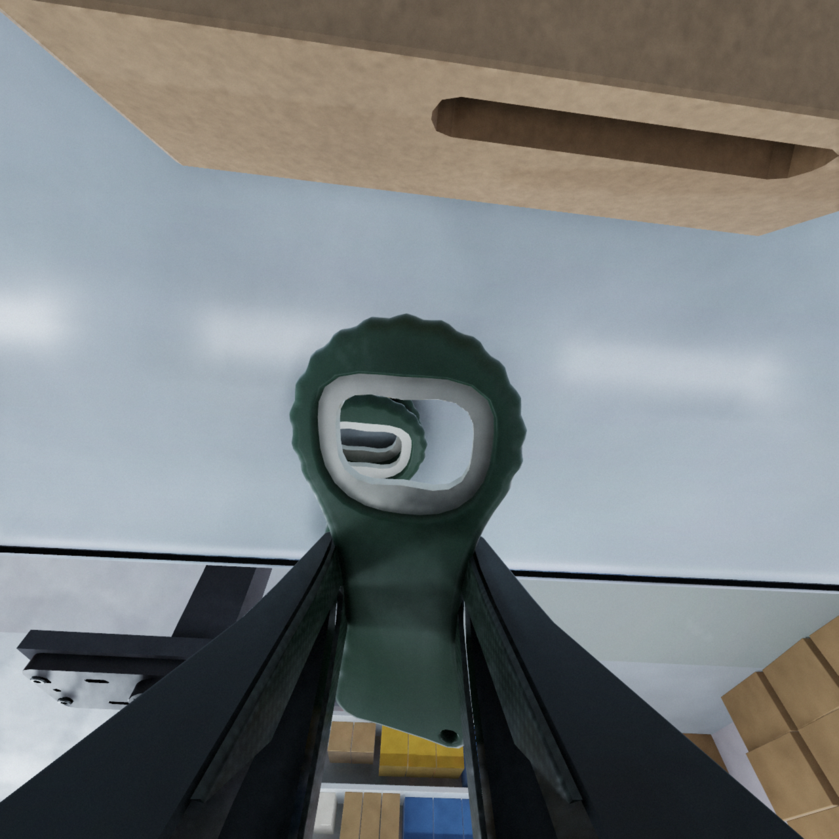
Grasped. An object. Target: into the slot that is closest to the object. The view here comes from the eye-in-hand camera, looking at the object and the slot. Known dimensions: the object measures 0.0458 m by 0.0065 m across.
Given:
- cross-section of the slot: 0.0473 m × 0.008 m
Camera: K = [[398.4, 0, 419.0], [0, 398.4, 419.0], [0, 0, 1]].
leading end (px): (404, 313)
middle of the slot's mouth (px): (631, 142)
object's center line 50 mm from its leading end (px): (406, 550)
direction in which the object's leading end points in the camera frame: [0.00, -0.94, -0.35]
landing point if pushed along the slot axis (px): (414, 188)

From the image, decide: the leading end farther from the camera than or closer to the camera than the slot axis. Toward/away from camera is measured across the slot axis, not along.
farther

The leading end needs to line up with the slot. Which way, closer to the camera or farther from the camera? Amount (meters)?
closer, 0.0155 m

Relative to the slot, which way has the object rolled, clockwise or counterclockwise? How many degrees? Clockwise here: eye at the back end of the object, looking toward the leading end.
counterclockwise, 11 deg

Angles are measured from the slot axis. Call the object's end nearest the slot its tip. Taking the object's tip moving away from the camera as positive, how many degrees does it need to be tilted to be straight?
11°

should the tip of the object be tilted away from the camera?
yes

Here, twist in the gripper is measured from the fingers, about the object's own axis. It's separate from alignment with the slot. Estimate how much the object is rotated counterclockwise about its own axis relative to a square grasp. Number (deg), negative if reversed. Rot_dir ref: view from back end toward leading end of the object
+10
